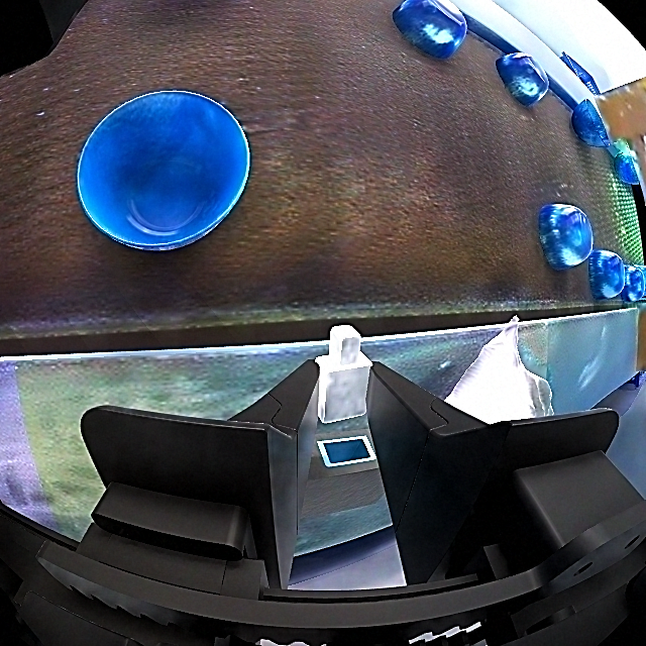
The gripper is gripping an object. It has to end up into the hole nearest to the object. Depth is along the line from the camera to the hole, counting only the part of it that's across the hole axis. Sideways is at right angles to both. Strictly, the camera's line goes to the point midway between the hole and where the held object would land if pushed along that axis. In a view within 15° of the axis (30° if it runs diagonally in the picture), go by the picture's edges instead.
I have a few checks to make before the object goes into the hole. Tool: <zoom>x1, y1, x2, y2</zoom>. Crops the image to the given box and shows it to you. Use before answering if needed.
<zoom>260, 280, 450, 470</zoom>
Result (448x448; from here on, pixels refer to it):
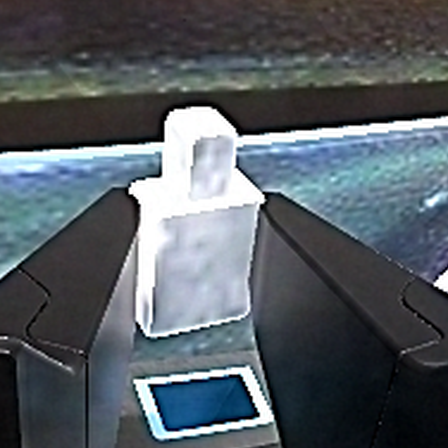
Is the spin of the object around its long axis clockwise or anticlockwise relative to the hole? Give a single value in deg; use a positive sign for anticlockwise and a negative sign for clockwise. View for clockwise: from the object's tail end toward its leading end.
2
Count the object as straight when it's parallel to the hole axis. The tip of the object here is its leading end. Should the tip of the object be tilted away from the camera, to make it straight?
Yes
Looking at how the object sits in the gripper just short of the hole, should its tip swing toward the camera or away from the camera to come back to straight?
Its tip should swing 4° away from the camera.
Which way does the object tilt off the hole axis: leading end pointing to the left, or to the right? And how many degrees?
14° right
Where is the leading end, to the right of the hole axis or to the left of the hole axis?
Left
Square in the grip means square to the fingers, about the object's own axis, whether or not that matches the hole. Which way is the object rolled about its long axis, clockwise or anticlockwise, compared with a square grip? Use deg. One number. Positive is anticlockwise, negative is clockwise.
21
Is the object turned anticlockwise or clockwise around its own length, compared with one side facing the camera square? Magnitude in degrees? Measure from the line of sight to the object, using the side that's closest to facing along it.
27° anticlockwise
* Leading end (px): (187, 312)
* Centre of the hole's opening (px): (205, 401)
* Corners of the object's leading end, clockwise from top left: (123, 305), (224, 284), (250, 317), (145, 341)
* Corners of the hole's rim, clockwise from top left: (147, 384), (241, 373), (261, 417), (165, 432)
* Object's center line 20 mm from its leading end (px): (198, 199)
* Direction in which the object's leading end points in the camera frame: [-0.05, 0.92, 0.39]
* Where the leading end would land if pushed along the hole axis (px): (151, 389)
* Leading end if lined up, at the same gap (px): (247, 326)
